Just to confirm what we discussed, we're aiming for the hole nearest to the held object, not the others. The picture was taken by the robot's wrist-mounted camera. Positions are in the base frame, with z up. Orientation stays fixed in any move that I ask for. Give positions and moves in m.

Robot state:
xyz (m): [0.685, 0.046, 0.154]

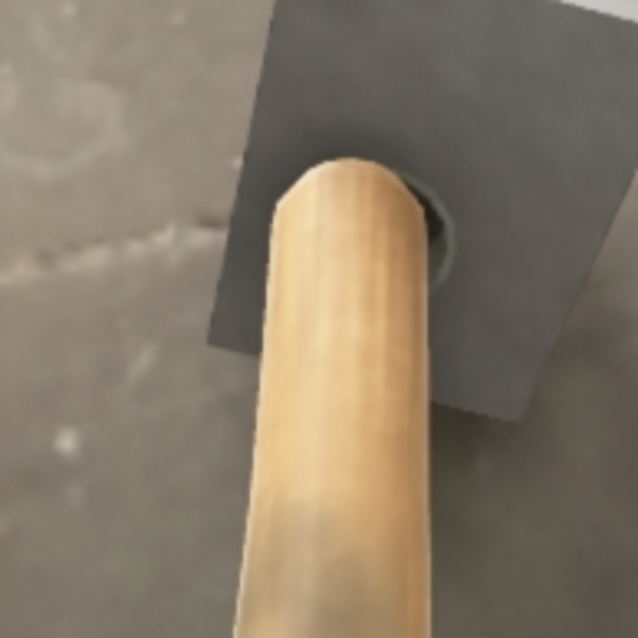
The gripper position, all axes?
[0.685, 0.046, 0.154]
